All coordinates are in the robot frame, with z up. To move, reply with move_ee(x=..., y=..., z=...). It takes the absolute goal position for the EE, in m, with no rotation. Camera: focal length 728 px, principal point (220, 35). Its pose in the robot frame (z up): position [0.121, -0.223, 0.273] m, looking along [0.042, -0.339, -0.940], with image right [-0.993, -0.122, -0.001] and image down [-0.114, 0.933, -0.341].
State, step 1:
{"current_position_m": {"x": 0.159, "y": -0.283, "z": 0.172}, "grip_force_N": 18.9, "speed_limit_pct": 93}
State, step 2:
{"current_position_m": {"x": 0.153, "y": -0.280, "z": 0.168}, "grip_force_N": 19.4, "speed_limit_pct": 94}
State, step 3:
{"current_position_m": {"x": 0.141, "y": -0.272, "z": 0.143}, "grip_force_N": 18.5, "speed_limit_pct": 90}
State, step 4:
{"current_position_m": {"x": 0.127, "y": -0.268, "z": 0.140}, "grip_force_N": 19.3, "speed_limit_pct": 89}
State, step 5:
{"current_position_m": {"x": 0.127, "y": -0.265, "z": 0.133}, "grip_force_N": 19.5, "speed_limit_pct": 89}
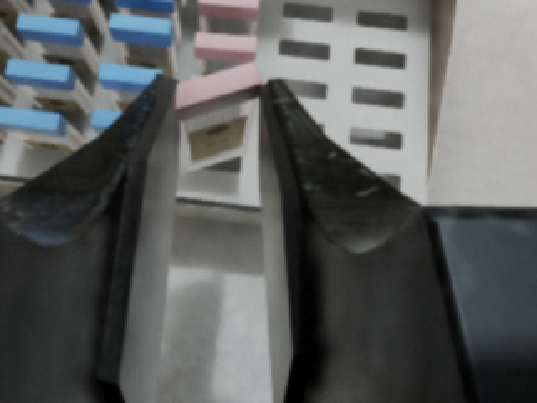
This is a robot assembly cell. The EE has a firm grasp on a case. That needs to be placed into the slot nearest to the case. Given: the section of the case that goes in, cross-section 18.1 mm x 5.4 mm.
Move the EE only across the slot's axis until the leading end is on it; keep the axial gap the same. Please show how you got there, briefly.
Now at {"x": 0.127, "y": -0.265, "z": 0.133}
Move by {"x": 0.000, "y": -0.003, "z": 0.000}
x: 0.127 + 0.000 = 0.127
y: -0.265 - 0.003 = -0.268
z: 0.133 + 0.000 = 0.133
Answer: move_ee(x=0.127, y=-0.268, z=0.133)
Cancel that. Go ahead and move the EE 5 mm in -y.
move_ee(x=0.127, y=-0.270, z=0.133)
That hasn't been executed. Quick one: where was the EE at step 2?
{"x": 0.153, "y": -0.280, "z": 0.168}
